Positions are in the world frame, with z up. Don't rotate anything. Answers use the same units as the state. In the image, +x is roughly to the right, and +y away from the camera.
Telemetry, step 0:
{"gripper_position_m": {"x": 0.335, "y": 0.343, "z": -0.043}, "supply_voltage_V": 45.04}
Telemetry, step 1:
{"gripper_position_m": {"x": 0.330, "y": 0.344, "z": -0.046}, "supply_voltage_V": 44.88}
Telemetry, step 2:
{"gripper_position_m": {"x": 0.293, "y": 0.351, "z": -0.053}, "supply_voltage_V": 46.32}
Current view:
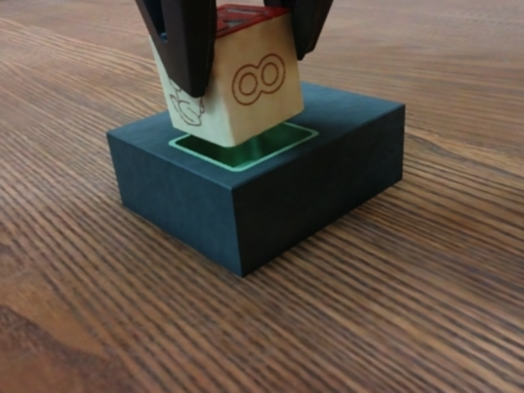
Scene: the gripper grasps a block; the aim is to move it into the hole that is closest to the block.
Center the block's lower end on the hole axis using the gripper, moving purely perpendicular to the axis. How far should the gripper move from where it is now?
{"x": 0.001, "y": 0.002, "z": 0.000}
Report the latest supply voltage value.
46.32 V
